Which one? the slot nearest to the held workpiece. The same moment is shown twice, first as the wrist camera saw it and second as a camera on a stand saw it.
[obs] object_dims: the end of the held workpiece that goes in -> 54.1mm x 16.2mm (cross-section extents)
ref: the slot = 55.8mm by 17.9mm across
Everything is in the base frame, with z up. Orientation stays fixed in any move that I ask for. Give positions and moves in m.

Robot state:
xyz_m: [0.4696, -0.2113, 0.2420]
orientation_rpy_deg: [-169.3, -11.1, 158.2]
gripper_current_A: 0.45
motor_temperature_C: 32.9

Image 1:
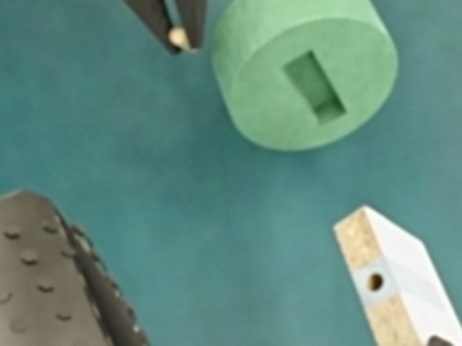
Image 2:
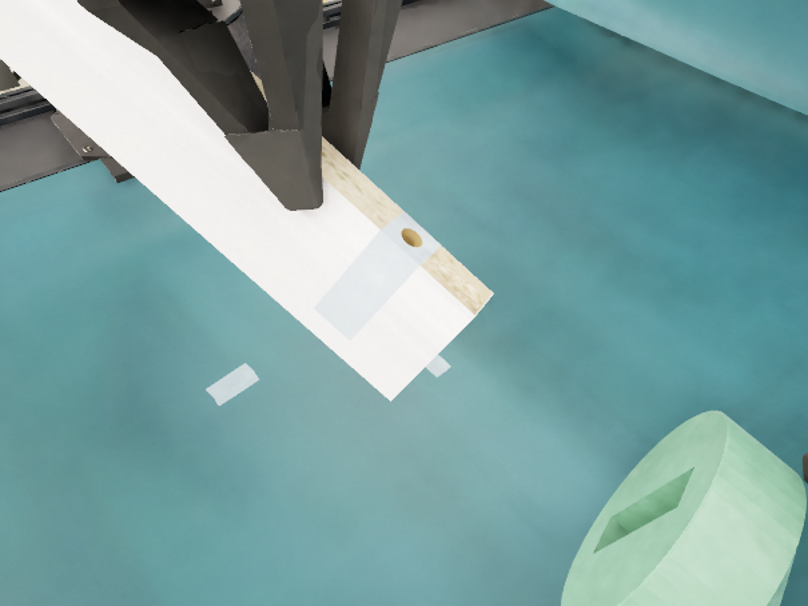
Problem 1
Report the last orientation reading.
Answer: [-169.3, -11.1, 158.2]
